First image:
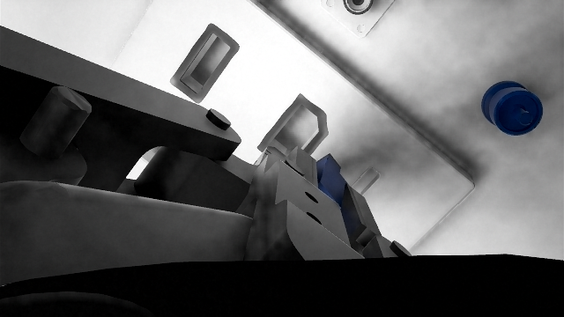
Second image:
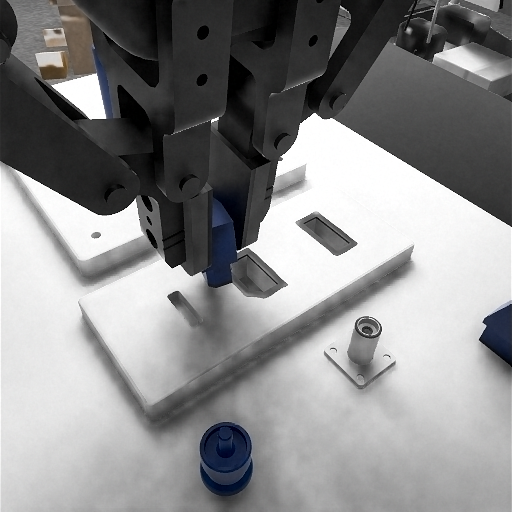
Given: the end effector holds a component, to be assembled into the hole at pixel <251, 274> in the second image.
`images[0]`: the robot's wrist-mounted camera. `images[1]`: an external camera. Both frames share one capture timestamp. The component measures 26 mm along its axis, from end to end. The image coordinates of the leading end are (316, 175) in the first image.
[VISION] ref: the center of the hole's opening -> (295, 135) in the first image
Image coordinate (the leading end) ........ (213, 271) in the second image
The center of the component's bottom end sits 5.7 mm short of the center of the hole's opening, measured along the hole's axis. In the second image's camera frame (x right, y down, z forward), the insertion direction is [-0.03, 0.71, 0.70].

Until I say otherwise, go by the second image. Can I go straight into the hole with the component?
No. Tilt the component's rear end 5 degrees right and 4 degrees closer to the camera, pivoting on its leading end. Shift the component 13.1 mm right and 3.9 mm farther from the camera. Then push it straight in.
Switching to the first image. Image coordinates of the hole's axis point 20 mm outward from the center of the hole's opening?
(286, 153)
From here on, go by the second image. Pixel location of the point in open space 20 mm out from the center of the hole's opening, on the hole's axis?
(252, 232)
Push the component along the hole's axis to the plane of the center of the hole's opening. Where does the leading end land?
(214, 282)
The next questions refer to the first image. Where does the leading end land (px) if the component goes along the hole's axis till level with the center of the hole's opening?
(318, 169)
